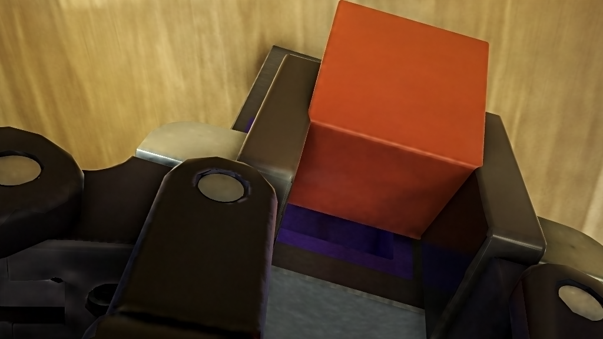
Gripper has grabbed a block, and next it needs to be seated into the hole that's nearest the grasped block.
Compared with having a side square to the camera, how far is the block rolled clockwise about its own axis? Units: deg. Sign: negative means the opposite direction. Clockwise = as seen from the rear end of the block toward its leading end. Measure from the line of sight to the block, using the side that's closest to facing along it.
-13

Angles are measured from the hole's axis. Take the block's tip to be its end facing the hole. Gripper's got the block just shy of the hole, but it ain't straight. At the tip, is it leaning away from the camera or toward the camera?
Away

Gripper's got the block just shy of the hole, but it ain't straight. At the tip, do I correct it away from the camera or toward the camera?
Toward

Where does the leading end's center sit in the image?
(362, 163)

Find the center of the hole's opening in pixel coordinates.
(321, 187)

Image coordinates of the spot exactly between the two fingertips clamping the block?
(372, 139)

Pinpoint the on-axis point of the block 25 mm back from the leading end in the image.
(405, 77)

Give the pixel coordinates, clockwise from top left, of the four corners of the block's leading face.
(311, 93), (433, 128), (420, 241), (281, 202)

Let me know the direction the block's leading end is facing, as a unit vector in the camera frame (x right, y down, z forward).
[-0.16, 0.50, 0.85]

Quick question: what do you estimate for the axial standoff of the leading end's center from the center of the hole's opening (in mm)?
9 mm

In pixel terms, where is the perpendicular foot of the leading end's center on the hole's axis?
(334, 151)
